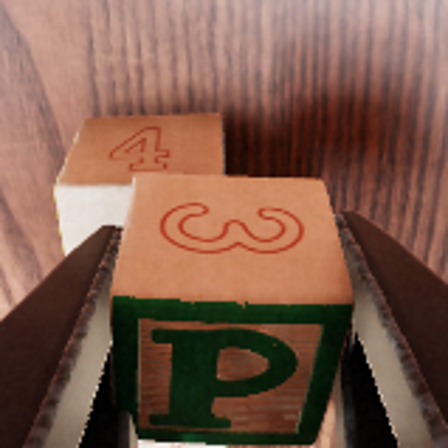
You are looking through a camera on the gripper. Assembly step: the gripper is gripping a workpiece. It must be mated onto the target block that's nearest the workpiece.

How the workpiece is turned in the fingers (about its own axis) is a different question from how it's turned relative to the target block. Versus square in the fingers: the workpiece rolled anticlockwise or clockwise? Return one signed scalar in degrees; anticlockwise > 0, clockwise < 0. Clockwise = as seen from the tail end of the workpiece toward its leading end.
-6

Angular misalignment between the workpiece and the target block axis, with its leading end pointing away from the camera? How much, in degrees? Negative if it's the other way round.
-1

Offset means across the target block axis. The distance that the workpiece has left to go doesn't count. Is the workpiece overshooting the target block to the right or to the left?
right

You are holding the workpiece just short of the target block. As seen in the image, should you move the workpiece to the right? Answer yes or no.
No

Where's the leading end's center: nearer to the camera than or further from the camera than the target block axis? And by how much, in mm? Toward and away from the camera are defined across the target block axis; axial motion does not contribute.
7.5 mm nearer

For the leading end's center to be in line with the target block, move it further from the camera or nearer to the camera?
further

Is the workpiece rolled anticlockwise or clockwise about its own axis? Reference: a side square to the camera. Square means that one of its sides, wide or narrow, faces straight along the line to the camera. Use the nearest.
clockwise

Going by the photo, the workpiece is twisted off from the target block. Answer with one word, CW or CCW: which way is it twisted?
CW

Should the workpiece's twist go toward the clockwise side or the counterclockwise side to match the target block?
counterclockwise
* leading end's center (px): (223, 249)
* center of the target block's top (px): (143, 256)
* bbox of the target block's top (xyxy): [50, 182, 227, 316]
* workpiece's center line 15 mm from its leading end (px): (224, 310)
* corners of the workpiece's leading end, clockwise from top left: (133, 168), (324, 175), (299, 316), (133, 310)
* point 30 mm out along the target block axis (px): (124, 376)
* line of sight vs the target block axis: 37°
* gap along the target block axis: 6.7 mm
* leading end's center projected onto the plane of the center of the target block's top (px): (222, 227)
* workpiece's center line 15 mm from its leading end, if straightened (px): (224, 308)
